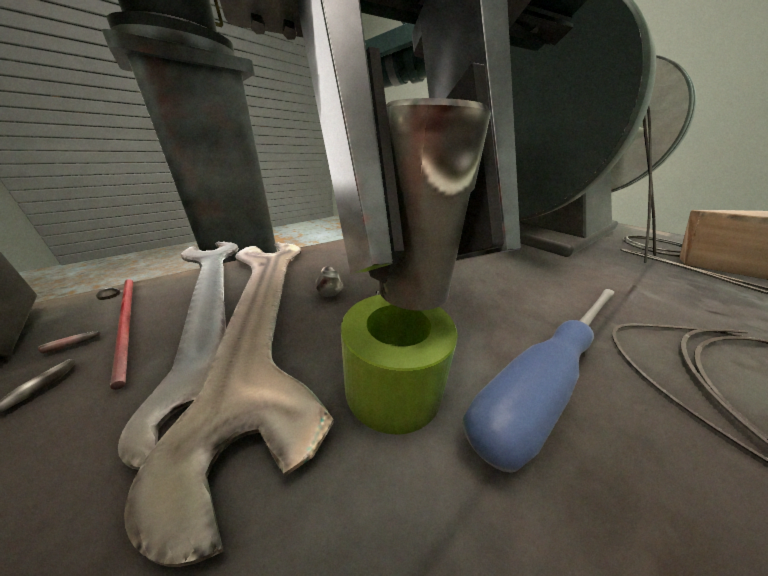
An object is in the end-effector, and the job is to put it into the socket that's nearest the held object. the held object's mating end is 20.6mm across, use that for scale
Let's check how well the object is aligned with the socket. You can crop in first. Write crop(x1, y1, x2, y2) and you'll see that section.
crop(180, 30, 570, 420)
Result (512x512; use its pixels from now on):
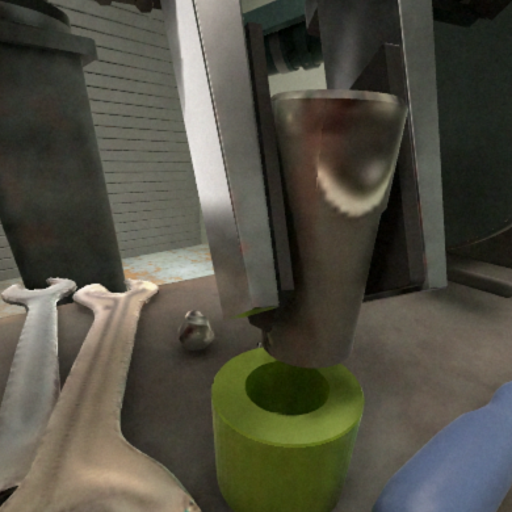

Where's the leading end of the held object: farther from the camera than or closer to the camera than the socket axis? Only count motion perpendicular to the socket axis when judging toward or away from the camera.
closer

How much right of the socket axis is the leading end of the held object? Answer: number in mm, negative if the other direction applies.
3.5

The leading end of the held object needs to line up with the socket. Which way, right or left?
left
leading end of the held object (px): (306, 341)
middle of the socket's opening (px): (287, 385)
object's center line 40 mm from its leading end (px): (331, 130)
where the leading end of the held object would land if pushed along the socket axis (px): (300, 390)
